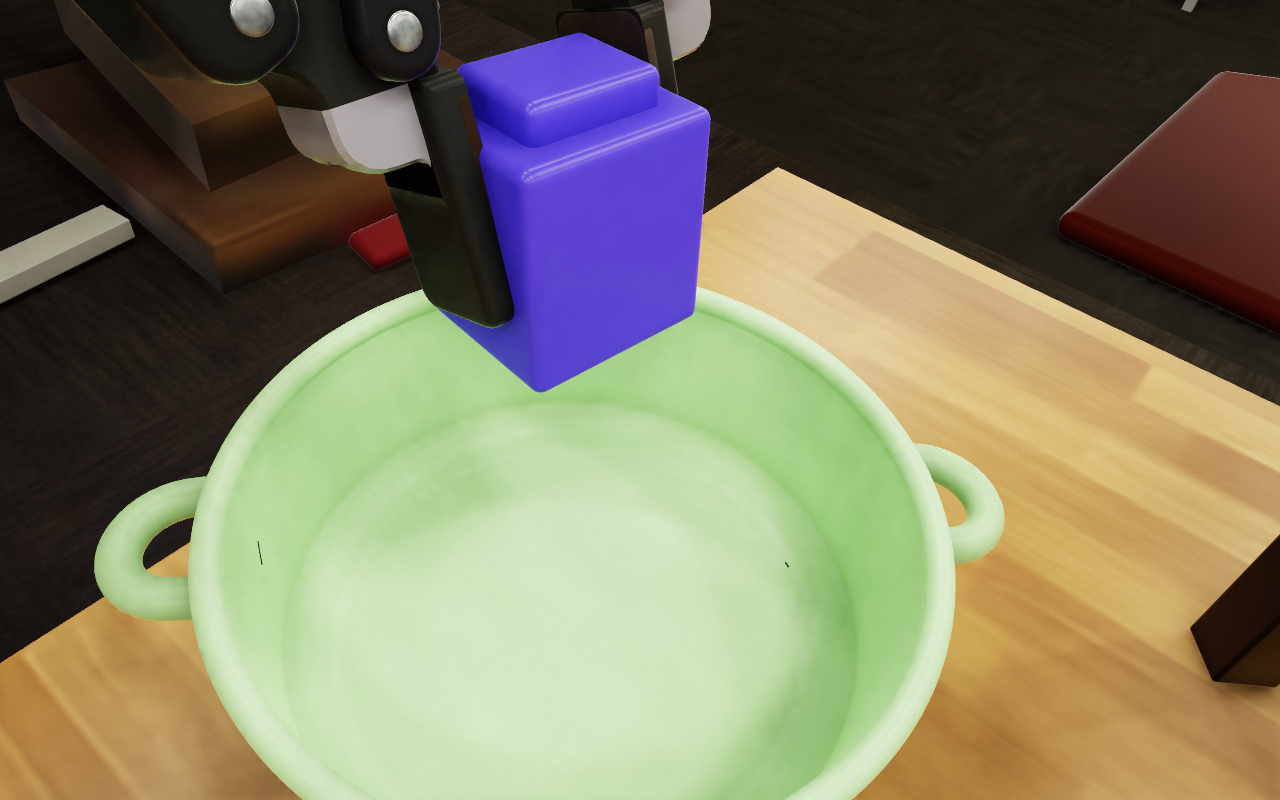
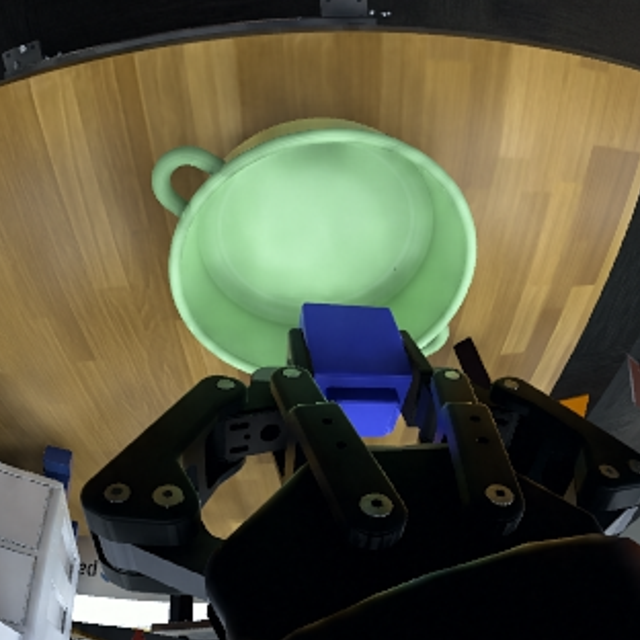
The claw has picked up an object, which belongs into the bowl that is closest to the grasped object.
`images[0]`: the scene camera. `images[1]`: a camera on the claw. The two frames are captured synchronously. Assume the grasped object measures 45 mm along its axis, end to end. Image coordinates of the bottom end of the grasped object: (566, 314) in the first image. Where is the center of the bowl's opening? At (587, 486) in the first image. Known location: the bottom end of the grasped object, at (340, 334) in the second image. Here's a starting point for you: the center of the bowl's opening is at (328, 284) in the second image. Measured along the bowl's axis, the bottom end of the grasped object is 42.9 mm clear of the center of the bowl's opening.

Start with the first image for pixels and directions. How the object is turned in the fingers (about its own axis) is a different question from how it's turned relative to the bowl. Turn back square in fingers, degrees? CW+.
-3°
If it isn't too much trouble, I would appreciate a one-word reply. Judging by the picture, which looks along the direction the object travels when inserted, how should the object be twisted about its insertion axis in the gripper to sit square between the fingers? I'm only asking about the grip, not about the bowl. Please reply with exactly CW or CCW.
CCW
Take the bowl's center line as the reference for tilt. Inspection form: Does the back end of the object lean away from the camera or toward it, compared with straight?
The back end leans 3° away from the camera.
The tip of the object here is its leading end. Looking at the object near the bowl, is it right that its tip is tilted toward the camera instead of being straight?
Yes
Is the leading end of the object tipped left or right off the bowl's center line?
right
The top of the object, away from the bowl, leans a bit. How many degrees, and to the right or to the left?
4° to the left
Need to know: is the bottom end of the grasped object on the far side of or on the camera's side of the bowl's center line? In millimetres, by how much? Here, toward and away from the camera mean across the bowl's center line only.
far side, 4.2 mm
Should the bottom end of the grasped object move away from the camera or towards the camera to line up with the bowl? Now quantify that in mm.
towards, 4.2 mm
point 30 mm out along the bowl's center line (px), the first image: (595, 383)
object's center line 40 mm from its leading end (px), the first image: (558, 100)
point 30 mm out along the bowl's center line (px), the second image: (337, 326)
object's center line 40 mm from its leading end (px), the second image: (356, 408)
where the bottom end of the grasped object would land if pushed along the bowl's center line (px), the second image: (326, 272)
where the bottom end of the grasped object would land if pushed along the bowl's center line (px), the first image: (558, 469)
